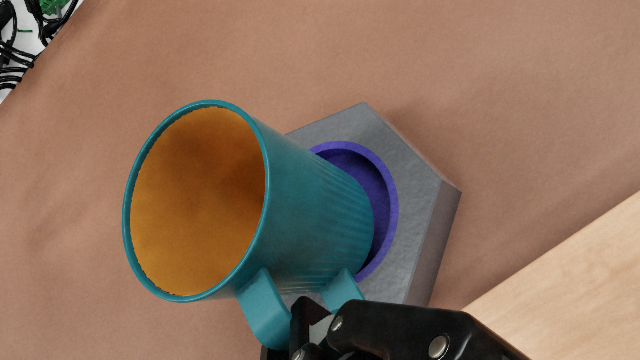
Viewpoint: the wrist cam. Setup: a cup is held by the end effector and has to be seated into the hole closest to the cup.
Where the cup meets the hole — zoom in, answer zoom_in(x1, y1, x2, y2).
zoom_in(110, 20, 450, 360)
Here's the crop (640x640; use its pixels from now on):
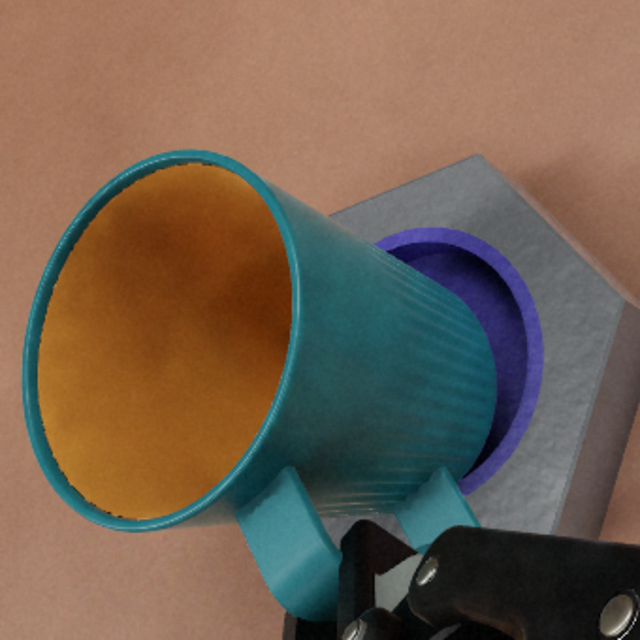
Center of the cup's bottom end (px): (393, 393)
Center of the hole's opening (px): (410, 364)
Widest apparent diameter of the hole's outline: 255 px
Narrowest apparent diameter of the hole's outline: 214 px
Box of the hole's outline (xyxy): [309, 242, 527, 494]
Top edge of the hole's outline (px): (444, 242)
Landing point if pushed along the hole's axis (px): (394, 393)
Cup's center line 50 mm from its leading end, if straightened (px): (287, 366)
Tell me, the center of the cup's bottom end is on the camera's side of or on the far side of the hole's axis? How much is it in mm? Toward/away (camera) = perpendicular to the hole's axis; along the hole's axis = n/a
Far side, 3 mm
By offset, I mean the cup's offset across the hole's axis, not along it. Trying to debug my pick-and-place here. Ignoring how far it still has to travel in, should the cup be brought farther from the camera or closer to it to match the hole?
Closer
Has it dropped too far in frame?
Yes
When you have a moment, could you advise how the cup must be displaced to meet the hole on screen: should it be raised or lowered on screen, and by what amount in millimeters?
Raised, 9 mm
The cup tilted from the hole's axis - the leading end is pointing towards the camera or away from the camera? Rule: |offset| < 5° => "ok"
ok
